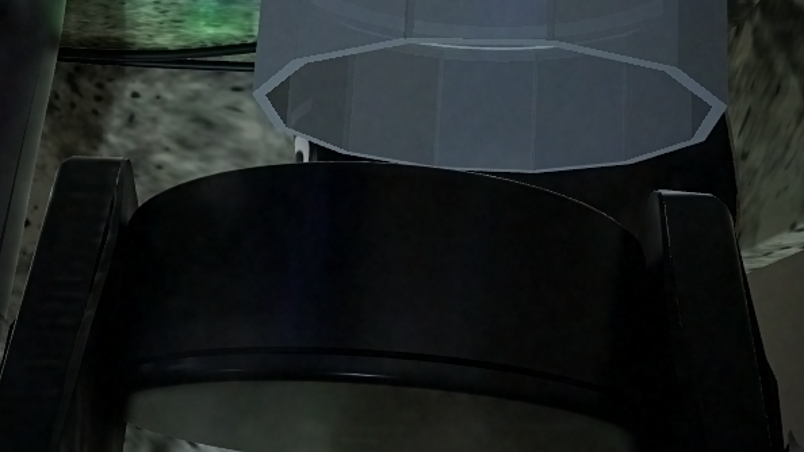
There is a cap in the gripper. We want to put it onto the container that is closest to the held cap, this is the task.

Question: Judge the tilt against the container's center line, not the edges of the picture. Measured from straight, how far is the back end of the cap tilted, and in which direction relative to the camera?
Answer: 8°, toward the camera
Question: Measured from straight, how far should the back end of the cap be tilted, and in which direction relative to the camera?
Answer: 8°, away from the camera
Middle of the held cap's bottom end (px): (382, 256)
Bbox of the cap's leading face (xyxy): [128, 158, 644, 320]
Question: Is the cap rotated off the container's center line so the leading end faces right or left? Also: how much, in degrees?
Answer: 1 deg left
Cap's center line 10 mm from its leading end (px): (377, 347)
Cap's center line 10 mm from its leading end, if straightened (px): (376, 349)
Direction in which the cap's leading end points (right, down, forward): [0.08, -0.93, 0.35]
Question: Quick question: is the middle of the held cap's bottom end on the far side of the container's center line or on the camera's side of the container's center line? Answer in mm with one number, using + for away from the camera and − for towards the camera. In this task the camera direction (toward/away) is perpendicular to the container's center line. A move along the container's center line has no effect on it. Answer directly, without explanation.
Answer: 2.5
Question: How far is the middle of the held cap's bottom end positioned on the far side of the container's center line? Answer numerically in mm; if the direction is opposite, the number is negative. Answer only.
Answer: 2.5
